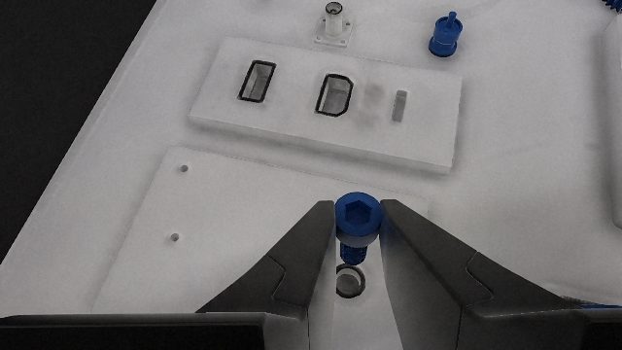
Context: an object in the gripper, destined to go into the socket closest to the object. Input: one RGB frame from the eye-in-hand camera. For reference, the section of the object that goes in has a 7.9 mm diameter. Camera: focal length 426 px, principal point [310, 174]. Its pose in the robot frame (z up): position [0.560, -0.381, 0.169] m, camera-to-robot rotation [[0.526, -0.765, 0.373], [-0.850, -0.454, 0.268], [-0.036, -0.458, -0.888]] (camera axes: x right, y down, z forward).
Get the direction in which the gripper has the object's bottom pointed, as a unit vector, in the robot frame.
[-0.05, -0.04, -1.00]
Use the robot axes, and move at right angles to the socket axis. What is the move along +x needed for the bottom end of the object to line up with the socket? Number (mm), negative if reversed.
-1.6
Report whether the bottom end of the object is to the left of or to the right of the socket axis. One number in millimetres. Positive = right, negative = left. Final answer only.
0.5
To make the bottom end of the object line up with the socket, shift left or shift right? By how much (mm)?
Left, 0.5 mm
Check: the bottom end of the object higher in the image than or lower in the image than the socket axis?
Higher
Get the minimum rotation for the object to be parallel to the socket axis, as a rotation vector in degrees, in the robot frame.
[2, -3, 0]
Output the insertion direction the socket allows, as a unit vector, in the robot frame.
[0.00, 0.00, -1.00]
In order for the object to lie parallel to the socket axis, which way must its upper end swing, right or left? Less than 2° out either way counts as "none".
none
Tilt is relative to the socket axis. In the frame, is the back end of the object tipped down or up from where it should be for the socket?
up
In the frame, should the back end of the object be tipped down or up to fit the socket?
down
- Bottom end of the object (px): [353, 253]
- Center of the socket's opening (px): [347, 280]
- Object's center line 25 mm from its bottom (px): [357, 217]
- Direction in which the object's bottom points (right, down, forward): [0.04, 0.52, 0.86]
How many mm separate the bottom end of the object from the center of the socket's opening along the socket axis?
Can't tell exactly when looking along the axis: probably 23 to 40 mm. A side view would help.
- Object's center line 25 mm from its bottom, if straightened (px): [358, 223]
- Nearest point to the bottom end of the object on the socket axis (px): [351, 258]
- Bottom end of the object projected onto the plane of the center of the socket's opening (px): [349, 276]
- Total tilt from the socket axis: 4°
